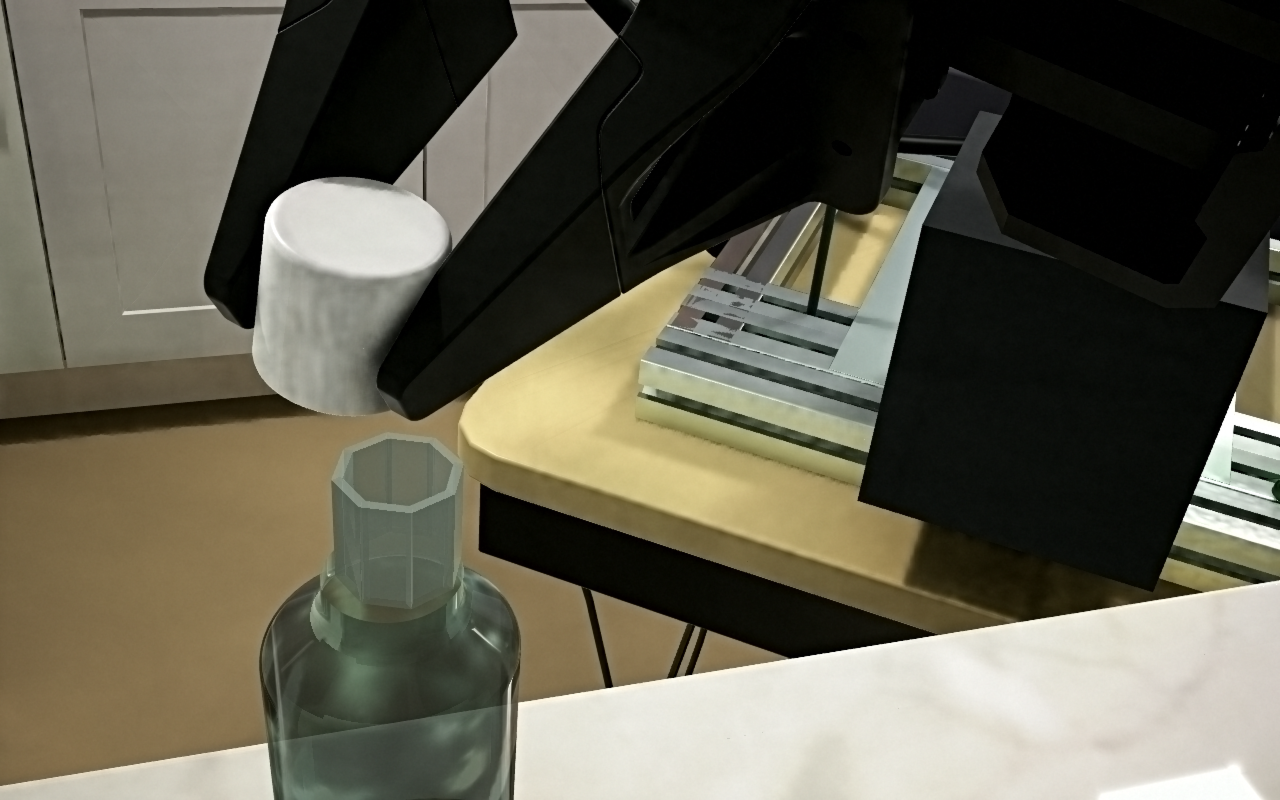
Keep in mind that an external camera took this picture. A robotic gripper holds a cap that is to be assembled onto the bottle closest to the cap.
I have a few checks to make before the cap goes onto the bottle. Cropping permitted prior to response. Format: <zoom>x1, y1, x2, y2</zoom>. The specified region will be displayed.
<zoom>190, 90, 680, 580</zoom>
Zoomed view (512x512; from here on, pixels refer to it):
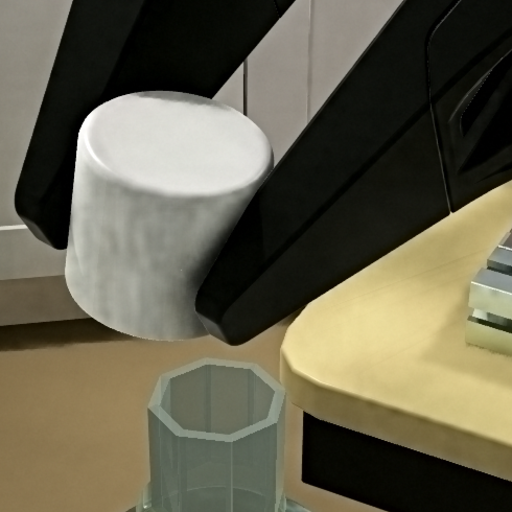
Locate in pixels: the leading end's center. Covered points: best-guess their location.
[160, 280]
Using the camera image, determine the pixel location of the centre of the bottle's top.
[217, 398]
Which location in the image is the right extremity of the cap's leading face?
[252, 288]
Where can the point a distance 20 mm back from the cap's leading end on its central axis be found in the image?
[177, 148]
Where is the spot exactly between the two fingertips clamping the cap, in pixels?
[137, 288]
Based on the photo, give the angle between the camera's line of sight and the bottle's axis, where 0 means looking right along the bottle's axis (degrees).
52 degrees
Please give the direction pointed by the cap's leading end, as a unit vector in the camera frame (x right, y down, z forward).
[-0.23, 0.75, 0.62]
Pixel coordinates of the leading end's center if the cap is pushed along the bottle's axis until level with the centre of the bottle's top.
[163, 386]
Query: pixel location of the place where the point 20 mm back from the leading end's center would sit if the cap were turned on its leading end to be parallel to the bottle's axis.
[155, 138]
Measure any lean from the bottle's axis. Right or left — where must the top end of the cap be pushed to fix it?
It must be pushed to the left.
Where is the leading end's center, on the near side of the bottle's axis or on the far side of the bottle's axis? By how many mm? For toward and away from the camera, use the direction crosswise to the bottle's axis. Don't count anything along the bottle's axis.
Far side, 2.8 mm
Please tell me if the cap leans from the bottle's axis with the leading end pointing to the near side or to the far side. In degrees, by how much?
Far side, 6 degrees
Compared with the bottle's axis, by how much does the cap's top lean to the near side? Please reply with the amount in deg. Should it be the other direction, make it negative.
6
